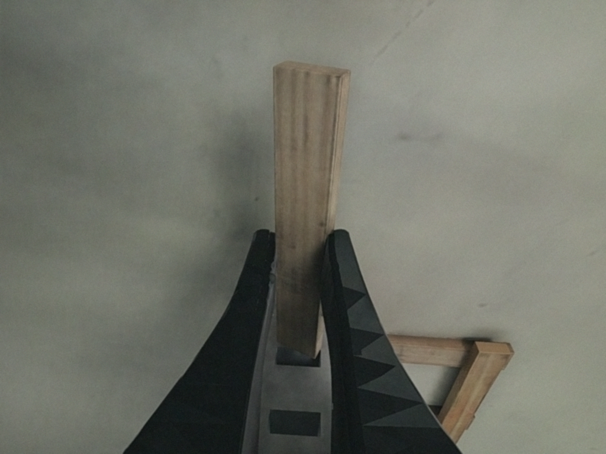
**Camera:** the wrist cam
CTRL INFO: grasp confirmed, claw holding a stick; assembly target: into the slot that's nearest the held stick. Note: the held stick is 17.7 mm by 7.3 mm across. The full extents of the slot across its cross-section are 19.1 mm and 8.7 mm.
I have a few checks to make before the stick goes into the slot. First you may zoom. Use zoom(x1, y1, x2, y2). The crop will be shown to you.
zoom(200, 210, 390, 400)
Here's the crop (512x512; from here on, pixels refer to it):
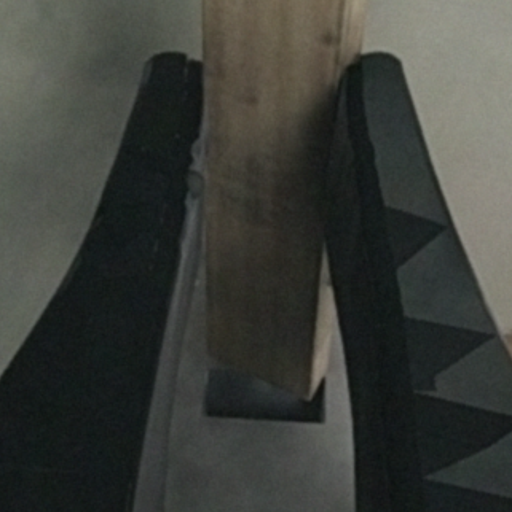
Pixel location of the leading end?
(267, 361)
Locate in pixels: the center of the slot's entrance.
(264, 395)
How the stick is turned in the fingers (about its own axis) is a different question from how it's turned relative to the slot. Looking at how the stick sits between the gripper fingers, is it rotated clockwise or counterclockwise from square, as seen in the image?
Clockwise
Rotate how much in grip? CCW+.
+25°
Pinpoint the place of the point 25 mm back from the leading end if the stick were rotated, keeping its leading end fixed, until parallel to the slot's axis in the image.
(274, 250)
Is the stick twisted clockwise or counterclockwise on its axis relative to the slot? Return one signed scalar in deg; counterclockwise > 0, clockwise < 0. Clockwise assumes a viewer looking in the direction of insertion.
-23
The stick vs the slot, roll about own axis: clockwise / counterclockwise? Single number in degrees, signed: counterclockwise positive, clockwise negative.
-23
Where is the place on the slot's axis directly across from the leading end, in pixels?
(266, 370)
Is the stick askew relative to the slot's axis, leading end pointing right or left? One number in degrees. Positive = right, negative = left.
1
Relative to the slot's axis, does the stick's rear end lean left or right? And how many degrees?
1° left
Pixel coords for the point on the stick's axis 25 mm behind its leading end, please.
(272, 253)
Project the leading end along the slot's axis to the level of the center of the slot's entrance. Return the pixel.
(265, 387)
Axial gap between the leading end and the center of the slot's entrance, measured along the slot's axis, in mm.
6.4 mm
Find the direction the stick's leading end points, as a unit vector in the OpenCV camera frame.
[-0.04, 0.80, 0.60]
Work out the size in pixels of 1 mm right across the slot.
6.4
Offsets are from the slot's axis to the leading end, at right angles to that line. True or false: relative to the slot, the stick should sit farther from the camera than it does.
False
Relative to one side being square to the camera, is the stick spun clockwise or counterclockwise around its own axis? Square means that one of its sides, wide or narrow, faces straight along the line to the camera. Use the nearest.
Clockwise
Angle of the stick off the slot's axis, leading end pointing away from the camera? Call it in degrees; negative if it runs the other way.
1
